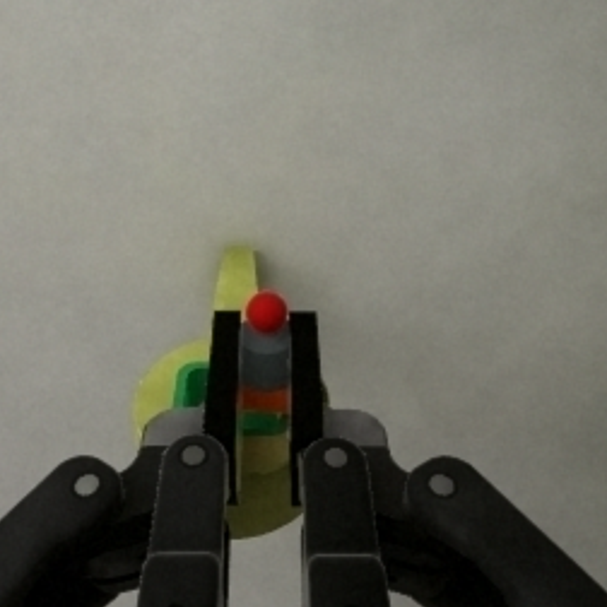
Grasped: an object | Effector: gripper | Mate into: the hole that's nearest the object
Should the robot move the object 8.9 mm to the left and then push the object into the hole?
Not yet. Tilt the object's tail end 4° away from the viewer, pivoting on its leading end. Turn it 7° anticlockwise, as seen from its tail end. Then make that move, and push it straight in.

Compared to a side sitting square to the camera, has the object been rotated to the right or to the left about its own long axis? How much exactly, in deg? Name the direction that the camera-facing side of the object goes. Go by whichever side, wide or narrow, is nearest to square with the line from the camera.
left, 6°

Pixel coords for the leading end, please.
[267, 392]

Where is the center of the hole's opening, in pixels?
[231, 396]

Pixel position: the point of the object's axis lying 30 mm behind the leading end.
[266, 298]

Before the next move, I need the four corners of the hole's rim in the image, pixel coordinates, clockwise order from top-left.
[187, 367], [278, 367], [280, 429], [179, 428]

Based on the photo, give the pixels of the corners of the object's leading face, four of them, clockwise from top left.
[236, 367], [305, 372], [301, 419], [227, 413]

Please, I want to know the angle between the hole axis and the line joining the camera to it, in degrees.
47°

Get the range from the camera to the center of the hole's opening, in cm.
18.4 cm

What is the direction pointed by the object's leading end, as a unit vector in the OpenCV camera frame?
[0.01, 0.86, 0.52]

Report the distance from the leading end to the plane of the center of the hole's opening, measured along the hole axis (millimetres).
2.2 mm

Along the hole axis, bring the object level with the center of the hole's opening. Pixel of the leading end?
[267, 398]

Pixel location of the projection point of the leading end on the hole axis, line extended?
[231, 390]

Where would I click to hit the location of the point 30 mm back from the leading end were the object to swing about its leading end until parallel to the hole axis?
[268, 293]
